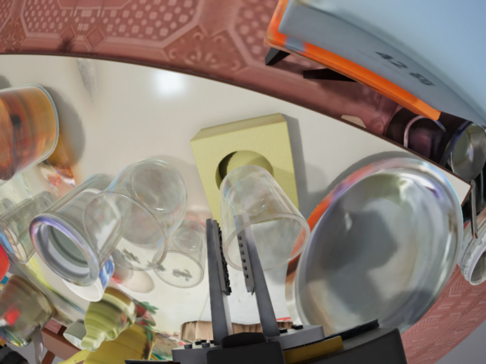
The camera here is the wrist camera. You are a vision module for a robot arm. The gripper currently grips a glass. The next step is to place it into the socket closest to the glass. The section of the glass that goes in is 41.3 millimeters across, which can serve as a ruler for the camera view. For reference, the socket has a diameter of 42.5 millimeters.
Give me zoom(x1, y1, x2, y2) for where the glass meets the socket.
zoom(180, 100, 360, 280)
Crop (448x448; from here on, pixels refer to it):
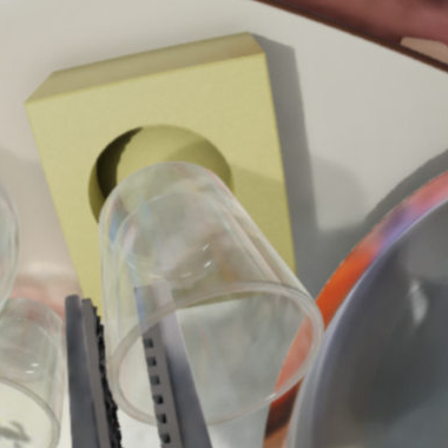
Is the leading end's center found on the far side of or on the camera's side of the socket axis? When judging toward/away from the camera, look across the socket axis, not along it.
far side
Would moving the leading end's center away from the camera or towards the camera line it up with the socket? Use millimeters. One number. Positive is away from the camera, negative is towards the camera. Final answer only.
-3.5
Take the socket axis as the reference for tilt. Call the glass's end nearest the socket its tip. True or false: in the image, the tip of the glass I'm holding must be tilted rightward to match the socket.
True
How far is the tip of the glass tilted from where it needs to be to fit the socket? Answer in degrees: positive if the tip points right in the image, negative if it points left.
-15°
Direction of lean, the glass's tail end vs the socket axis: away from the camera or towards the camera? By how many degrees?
away, 11°
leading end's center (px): (165, 216)
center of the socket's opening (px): (161, 194)
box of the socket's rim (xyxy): [88, 124, 234, 258]
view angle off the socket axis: 24°
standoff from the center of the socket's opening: 7.0 mm
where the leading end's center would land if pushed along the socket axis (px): (165, 205)
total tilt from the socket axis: 18°
